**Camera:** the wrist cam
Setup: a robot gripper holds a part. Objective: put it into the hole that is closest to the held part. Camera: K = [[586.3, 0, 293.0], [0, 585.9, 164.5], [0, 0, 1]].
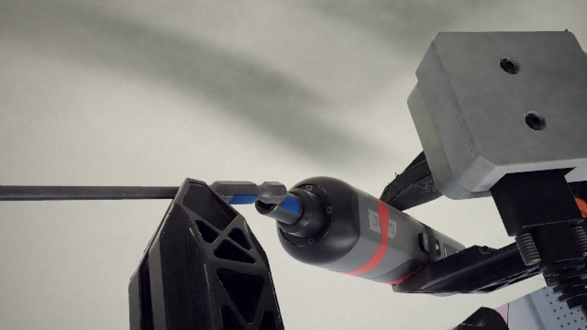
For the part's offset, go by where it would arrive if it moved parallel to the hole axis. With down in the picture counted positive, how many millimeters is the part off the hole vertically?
-4.2 mm
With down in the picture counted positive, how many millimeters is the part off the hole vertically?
-4.2 mm
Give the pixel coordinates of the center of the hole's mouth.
(266, 200)
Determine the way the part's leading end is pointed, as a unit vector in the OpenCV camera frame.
[0.73, 0.03, 0.68]
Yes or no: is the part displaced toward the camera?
Yes
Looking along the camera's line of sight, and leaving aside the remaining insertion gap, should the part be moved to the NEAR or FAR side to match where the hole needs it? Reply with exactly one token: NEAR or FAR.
FAR
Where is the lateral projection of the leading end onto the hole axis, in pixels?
(259, 197)
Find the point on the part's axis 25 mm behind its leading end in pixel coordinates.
(218, 192)
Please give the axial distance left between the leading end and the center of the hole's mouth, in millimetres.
3.7
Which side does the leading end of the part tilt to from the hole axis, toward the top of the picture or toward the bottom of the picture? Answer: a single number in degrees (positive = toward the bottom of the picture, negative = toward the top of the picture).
-17
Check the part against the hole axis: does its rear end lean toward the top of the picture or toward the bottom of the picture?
Down
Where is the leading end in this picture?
(281, 192)
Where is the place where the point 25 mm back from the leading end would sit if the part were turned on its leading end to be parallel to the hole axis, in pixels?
(233, 172)
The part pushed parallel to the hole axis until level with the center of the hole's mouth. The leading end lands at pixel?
(287, 195)
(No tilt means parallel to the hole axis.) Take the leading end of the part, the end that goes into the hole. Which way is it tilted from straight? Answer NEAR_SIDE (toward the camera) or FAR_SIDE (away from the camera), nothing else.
NEAR_SIDE
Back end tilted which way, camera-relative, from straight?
Away from the camera.
